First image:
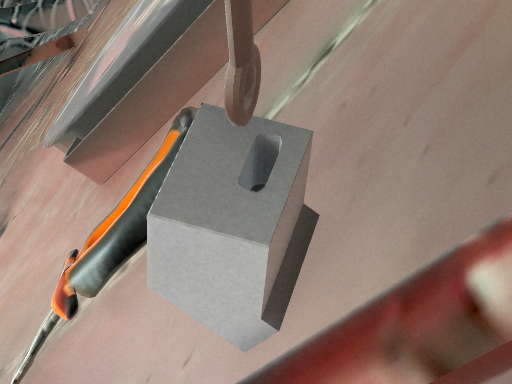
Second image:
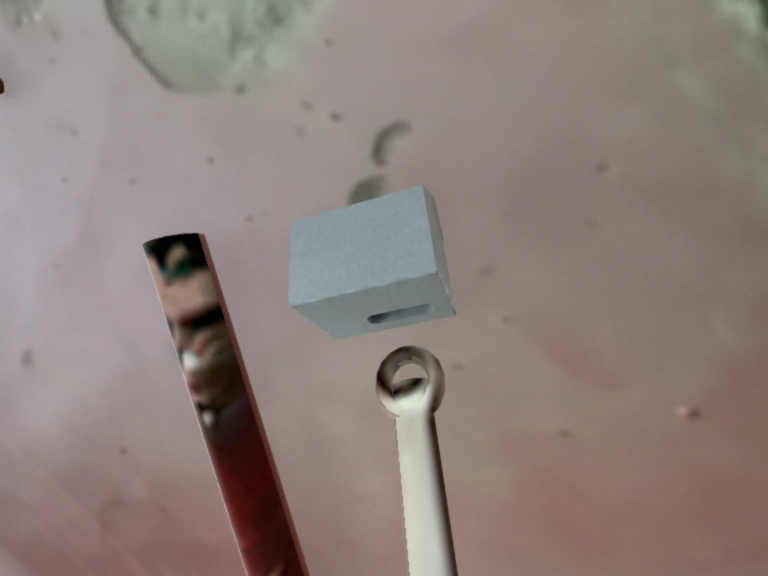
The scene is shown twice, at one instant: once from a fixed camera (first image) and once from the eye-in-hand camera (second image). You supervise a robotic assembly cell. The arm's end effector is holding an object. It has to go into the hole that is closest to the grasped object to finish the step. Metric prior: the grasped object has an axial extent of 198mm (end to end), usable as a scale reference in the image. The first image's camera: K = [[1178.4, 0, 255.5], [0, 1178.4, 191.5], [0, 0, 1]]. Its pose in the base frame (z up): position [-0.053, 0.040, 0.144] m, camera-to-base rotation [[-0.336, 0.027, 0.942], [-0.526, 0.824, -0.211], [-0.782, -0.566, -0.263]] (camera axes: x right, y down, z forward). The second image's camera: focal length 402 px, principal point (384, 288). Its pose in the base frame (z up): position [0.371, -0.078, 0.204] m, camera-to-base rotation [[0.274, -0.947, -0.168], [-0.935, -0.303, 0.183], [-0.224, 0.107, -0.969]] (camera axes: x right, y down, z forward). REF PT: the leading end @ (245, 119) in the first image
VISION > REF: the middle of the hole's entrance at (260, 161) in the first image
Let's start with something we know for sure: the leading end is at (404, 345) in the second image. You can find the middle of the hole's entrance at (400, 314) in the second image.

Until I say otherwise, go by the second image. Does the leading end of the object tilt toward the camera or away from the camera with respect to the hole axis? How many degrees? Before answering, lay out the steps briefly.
If it were straight, the object would be seen about 71° from end-on
It's seen about 64° from end-on
Its tail end leans 71 - 64 = 7° toward the camera, so its leading end points away from the camera
Final answer: away, 7°

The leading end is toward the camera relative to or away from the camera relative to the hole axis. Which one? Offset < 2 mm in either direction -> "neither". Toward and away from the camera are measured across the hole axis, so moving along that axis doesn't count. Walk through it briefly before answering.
The second image: leading end at (404, 345), hole at (400, 314)
The first image: leading end at (245, 119), hole at (260, 161)
Let g be the gap along the axis, d the offset away from the second image's camera, and s the offset to the right in the second image
s ≈ 0.0 mm
In the second image it looks 12.1 mm out along the axis: 0.92 g + 0.4 d = 12.1
In the first image it looks -6.5 mm across the axis (right is positive): 0.9 d + 0.44 s = -6.5
Solving: g = 16.3 mm, d = -7.2 mm
Final answer: toward

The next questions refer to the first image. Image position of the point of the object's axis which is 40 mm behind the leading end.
(239, 23)

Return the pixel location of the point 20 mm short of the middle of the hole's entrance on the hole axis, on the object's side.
(264, 120)

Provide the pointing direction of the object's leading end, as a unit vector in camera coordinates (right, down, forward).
[0.04, 0.72, 0.70]

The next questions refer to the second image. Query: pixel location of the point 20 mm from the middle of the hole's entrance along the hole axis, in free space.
(405, 360)

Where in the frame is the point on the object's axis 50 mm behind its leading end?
(420, 488)

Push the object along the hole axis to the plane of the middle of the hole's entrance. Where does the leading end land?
(399, 307)

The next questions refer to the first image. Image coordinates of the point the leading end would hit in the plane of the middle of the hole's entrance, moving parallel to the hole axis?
(242, 152)

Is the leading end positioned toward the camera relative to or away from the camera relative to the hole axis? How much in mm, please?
away, 3.3 mm

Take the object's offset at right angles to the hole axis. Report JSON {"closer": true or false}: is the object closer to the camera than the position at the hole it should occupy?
{"closer": false}
